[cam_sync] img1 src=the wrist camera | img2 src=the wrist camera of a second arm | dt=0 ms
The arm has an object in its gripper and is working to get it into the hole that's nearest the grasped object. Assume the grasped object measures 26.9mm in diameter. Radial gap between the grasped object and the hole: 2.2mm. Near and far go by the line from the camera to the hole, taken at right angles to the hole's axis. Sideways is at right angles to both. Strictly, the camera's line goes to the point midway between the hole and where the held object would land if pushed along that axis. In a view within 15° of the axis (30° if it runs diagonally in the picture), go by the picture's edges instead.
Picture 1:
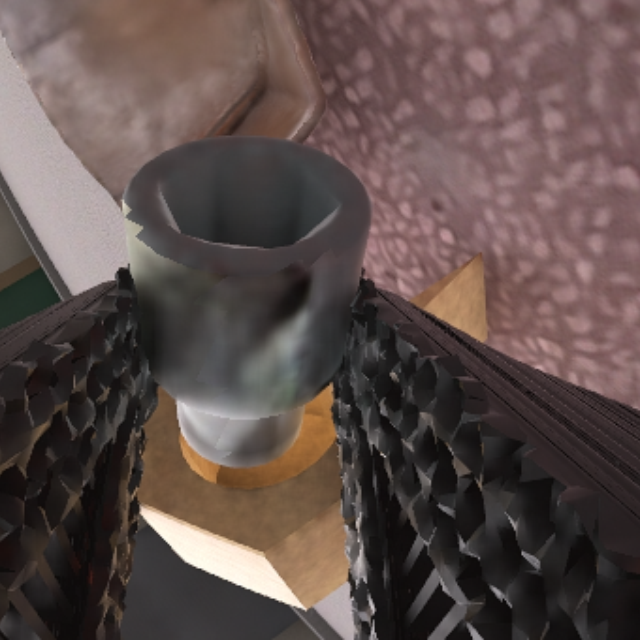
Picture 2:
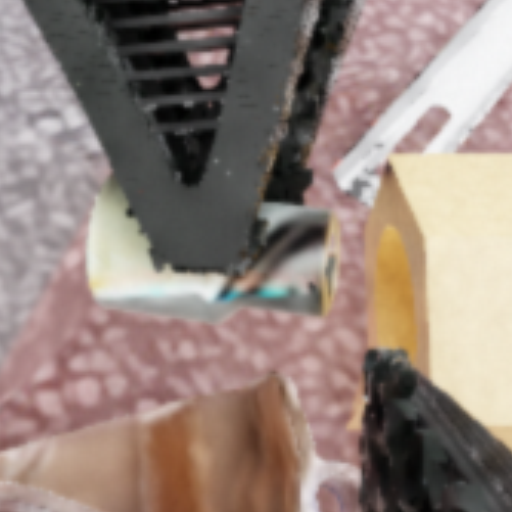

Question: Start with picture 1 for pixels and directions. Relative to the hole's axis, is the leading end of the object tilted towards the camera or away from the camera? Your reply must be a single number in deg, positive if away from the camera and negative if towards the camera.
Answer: 12

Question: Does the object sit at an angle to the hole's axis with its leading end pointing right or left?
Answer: left

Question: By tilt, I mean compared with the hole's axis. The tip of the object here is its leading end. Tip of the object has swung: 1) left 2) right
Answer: 1

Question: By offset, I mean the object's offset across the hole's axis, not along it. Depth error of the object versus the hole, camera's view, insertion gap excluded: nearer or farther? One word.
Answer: nearer

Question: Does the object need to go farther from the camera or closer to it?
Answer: Farther from the camera, by 8.5 mm.
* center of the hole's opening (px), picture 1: [259, 416]
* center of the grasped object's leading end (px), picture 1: [240, 417]
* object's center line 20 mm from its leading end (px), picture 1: [243, 333]
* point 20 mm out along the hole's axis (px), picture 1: [223, 340]
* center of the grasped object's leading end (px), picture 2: [331, 263]
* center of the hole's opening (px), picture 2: [393, 314]
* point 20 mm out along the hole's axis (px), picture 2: [282, 314]
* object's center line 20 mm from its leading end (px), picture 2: [224, 250]
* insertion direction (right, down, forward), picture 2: [1.00, 0.00, 0.00]
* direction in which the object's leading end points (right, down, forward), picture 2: [0.94, 0.05, -0.33]
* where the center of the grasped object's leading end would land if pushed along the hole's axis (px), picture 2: [391, 263]
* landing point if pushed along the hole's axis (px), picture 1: [260, 455]

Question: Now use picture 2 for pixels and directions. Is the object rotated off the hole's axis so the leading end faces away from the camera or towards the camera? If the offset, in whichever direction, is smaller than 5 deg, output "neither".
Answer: towards

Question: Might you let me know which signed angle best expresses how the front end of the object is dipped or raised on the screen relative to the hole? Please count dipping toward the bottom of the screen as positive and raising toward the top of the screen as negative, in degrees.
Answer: +7°

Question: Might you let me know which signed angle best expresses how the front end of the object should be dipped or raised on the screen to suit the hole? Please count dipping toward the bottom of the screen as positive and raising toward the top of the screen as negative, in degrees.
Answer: -7°
